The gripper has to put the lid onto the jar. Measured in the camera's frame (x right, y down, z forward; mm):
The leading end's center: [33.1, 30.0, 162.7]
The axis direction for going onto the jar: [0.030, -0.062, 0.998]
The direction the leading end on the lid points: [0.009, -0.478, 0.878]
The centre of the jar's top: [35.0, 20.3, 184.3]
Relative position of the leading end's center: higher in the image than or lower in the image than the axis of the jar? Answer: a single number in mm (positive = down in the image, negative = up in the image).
8.3
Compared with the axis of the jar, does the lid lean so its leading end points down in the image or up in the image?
up
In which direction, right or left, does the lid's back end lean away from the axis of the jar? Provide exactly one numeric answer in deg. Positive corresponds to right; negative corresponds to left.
1.0
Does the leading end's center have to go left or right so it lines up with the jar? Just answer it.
right
